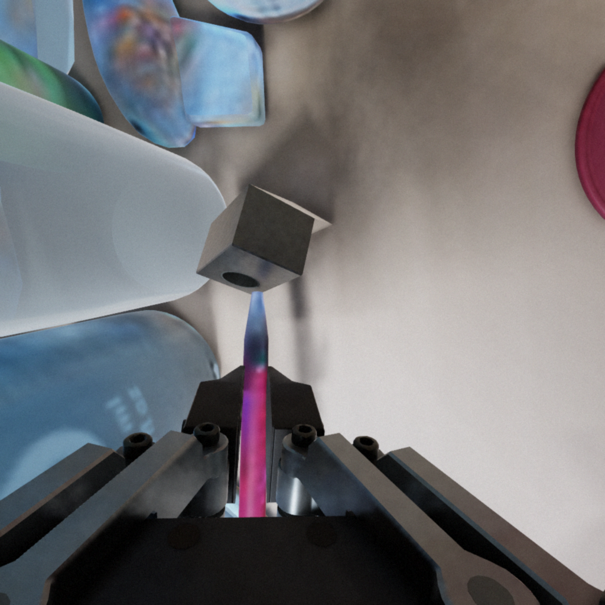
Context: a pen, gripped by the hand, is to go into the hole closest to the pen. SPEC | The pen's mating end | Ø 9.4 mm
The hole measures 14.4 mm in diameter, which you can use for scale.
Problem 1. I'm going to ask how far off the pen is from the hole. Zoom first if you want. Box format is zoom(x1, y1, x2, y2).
zoom(210, 250, 340, 380)
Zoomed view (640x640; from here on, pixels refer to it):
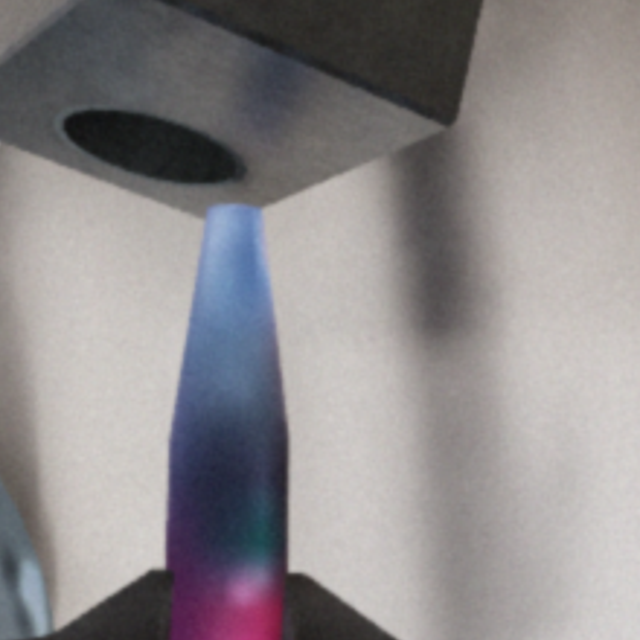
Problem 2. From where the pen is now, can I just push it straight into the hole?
No. Tilt the pen's rear end 13.0 degrees left and 9.5 degrees closer to the camera, pivoting on its leading end. Move the pen 0.0078 m left and 0.0021 m farther from the camera. Then guide it straight in.
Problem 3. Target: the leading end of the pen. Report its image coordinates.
(234, 208)
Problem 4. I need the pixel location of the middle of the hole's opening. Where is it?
(150, 148)
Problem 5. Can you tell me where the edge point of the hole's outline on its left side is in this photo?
(61, 124)
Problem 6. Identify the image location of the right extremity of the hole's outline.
(237, 171)
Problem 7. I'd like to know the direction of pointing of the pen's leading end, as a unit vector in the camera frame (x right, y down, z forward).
[0.01, -0.99, 0.12]
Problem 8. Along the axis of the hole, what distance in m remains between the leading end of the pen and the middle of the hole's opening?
0.0039 m
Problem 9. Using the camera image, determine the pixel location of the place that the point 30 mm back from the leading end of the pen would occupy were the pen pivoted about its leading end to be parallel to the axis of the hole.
(141, 575)
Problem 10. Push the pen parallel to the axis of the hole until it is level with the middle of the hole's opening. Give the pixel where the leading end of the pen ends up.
(246, 164)
